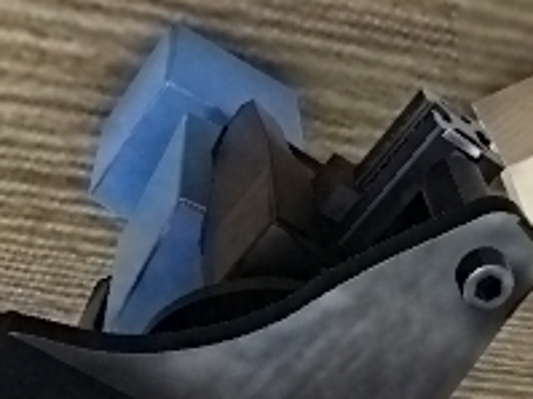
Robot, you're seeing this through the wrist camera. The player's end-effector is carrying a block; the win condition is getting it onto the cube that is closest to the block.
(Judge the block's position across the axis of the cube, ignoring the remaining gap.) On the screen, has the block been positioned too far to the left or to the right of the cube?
It has been positioned too far to the right.
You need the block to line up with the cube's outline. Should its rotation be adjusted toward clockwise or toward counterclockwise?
It should be adjusted toward clockwise.
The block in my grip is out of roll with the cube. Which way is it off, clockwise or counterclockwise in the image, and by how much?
Counterclockwise, by 5.8°.
